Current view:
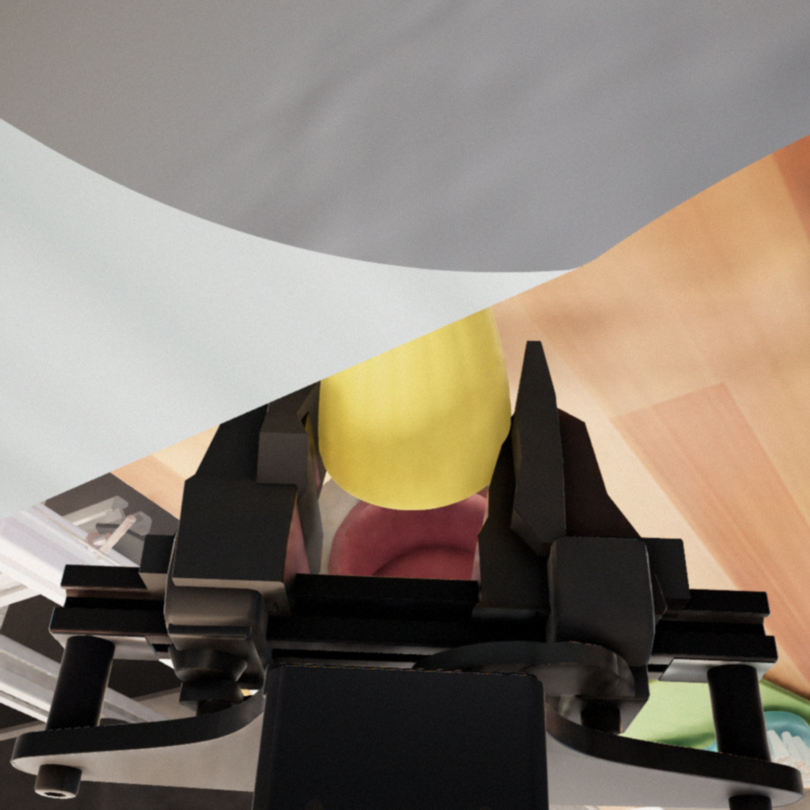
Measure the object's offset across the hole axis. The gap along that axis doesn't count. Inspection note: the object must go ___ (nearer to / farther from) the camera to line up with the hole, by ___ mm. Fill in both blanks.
Nearer to, 4 mm
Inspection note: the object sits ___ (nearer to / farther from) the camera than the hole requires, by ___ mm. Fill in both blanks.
Farther from, 4 mm
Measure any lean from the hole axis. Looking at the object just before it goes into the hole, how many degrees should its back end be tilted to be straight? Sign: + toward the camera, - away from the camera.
+10°
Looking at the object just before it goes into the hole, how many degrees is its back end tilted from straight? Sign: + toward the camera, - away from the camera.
-10°
